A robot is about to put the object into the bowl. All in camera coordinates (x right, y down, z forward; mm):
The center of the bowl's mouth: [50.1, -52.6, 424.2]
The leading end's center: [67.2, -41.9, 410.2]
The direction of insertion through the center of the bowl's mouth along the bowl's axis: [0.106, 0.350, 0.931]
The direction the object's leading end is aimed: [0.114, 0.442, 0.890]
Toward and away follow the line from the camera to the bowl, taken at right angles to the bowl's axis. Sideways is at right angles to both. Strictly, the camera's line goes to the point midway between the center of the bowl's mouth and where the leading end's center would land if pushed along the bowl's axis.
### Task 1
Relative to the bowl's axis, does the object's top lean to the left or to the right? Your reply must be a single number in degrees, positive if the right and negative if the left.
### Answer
-1
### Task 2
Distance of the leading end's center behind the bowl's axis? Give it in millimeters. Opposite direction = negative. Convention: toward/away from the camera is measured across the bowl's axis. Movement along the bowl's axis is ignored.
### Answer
-13.1
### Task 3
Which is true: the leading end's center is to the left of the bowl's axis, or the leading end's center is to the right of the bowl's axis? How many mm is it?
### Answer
19.3 mm right
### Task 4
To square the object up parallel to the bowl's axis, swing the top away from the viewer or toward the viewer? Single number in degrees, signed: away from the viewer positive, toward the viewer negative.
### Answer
-6
